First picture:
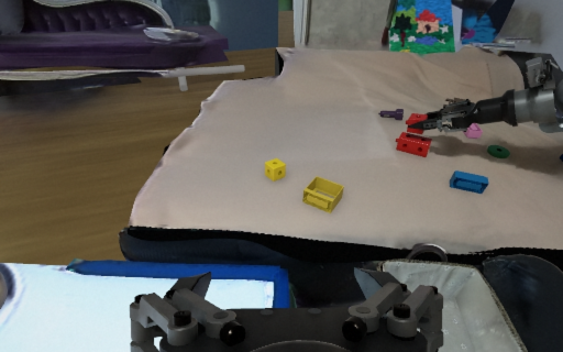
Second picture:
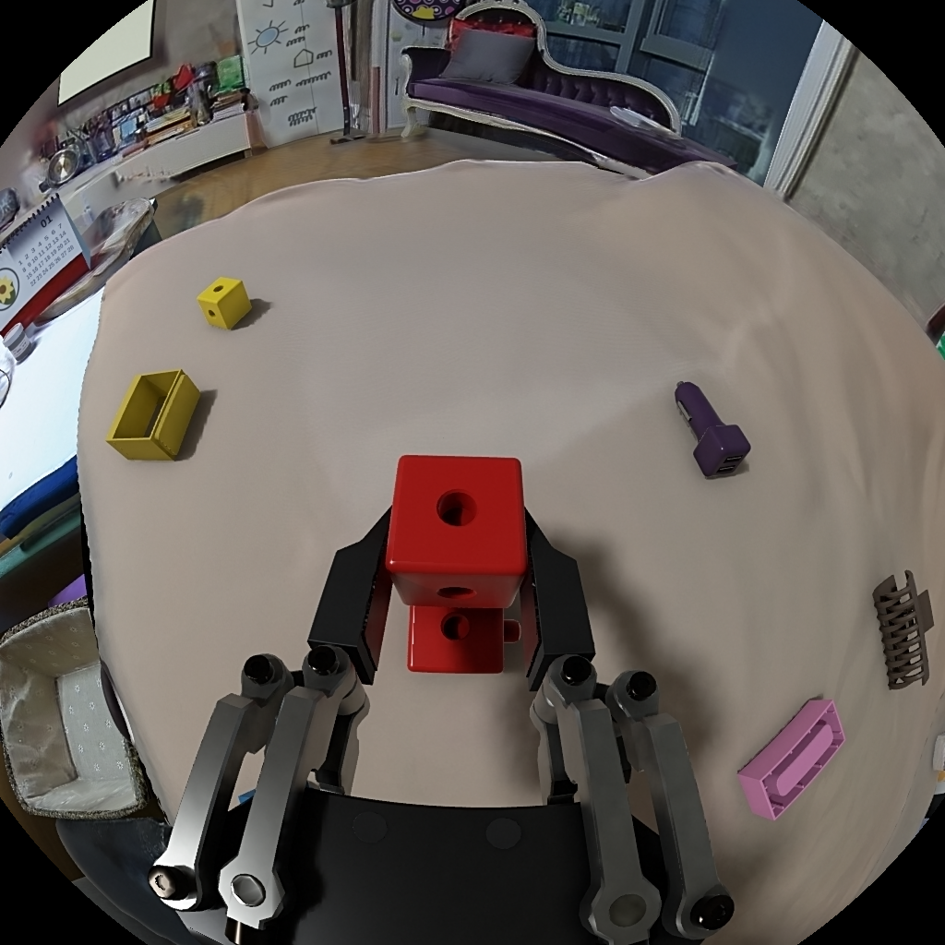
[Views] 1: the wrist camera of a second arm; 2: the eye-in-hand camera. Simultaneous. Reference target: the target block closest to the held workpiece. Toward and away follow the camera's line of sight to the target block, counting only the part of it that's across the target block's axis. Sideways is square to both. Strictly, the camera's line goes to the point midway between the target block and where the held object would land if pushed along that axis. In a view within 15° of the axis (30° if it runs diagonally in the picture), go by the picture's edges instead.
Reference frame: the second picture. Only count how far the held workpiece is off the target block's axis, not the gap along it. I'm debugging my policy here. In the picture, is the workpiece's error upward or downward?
Upward
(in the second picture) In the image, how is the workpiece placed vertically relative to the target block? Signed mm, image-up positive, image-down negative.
+3.1 mm
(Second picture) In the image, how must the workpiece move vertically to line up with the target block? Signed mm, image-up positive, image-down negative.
-3.1 mm
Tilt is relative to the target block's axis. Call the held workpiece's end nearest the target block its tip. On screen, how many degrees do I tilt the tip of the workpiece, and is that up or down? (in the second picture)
6°, up
